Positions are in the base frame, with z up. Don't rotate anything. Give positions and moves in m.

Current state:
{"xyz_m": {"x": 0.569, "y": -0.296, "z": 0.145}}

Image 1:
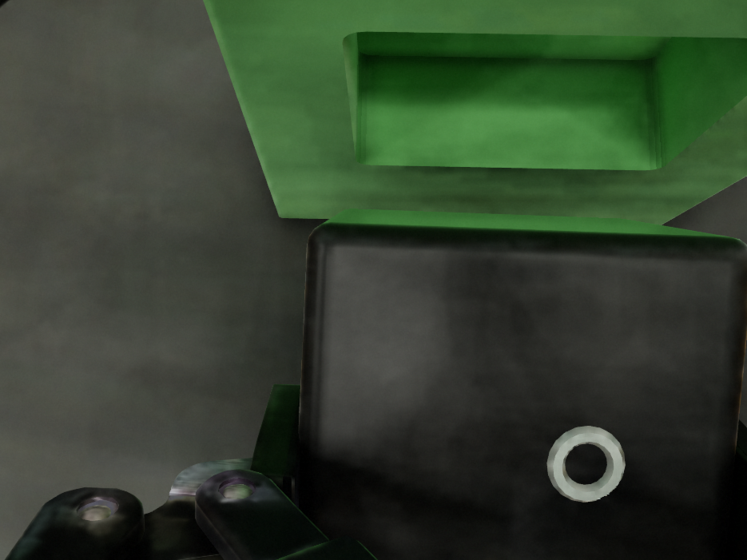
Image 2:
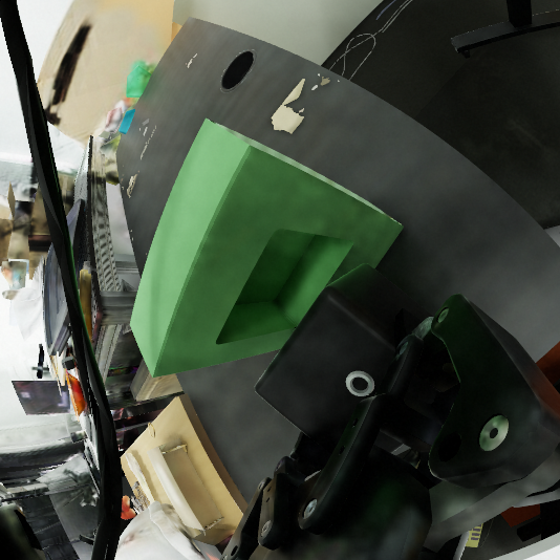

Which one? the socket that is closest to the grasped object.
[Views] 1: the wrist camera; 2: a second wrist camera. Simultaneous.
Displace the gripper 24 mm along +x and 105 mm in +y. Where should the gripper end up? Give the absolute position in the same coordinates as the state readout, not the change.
{"x": 0.593, "y": -0.191, "z": 0.145}
